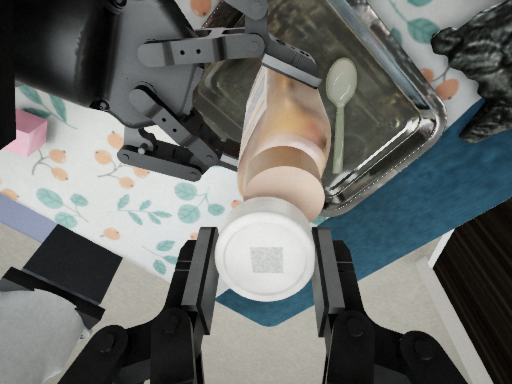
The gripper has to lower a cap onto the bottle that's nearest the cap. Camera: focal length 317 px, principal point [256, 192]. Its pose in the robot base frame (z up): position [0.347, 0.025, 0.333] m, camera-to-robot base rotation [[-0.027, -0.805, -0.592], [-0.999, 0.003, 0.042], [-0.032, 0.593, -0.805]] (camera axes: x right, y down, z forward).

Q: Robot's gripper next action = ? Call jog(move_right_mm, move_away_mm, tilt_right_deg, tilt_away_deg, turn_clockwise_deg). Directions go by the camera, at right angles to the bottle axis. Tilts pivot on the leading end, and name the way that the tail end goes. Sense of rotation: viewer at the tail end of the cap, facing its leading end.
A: jog(8.4, -12.9, 1, 17, 0)
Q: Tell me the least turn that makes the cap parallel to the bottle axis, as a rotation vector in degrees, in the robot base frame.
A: [1, -17, 0]
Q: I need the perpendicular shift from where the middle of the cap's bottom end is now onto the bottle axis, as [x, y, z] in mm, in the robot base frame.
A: [13.1, -8.1, 0.0]
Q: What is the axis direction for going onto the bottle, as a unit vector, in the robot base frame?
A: [0.00, 0.00, -1.00]
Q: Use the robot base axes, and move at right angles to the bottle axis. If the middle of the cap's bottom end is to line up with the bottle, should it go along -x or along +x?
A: +x
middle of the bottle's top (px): [283, 200]
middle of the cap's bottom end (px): [266, 239]
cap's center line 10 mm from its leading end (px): [265, 250]
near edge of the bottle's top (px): [283, 165]
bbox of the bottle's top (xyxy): [243, 166, 324, 230]
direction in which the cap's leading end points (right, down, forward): [0.06, -0.33, 0.94]
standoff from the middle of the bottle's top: 11 mm
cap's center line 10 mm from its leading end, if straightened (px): [265, 256]
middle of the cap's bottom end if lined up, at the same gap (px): [284, 217]
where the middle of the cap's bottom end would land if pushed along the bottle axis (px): [266, 222]
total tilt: 17°
